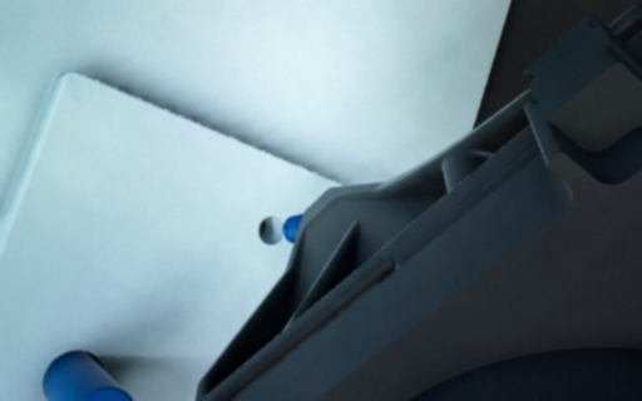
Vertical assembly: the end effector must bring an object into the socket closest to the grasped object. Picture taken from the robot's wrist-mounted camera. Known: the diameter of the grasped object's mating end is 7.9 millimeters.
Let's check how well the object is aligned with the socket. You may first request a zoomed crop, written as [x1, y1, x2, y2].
[230, 160, 360, 290]
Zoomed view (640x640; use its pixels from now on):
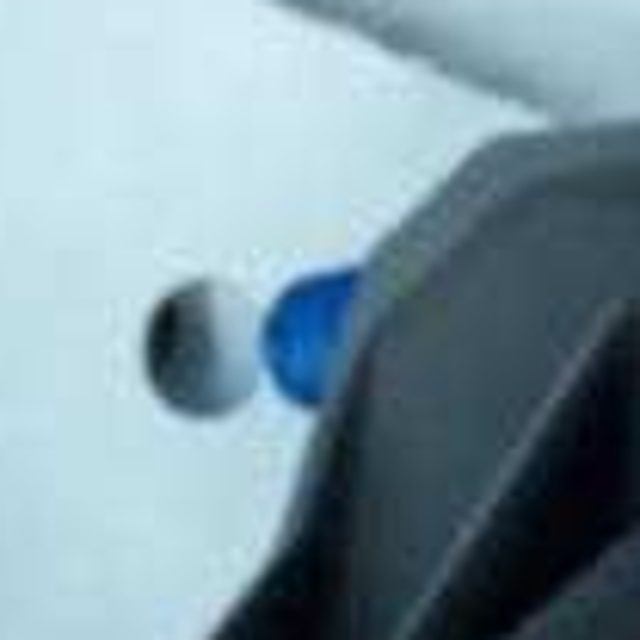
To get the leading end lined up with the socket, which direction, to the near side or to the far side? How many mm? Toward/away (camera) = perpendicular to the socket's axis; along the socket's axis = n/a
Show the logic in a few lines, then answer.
Leading end at (314, 343), socket at (208, 348)
Gap along the axis ≈ 20.3 mm
Pushed straight in, it lands at (166, 318)
Its miss has a component of 46.6 px to the near side
Scale that way ≈ 13.85 px/mm
Offset = 46.6 / 13.85 = 3.4 mm
Final answer: 3.4 mm to the far side
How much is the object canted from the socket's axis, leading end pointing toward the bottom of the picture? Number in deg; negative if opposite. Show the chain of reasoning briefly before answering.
Leading end at (314, 343)
10 mm back along its center line: (409, 324)
If it were straight, that would be at (395, 357)
The difference has a component of 35.1 px toward the top of the picture
At about 17.57 px/mm, that's 35.1 / 17.57 = 2.0 mm
Its tail end leans asin(2.0 / 10) = 12° that way, so its leading end points toward the bottom of the picture
Final answer: 12
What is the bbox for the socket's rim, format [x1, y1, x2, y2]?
[146, 278, 270, 417]
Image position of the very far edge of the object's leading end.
(369, 354)
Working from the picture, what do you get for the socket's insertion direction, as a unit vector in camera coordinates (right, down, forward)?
[-0.50, -0.04, 0.86]
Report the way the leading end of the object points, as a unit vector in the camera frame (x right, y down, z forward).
[-0.58, 0.14, 0.80]
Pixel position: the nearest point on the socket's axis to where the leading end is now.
(358, 375)
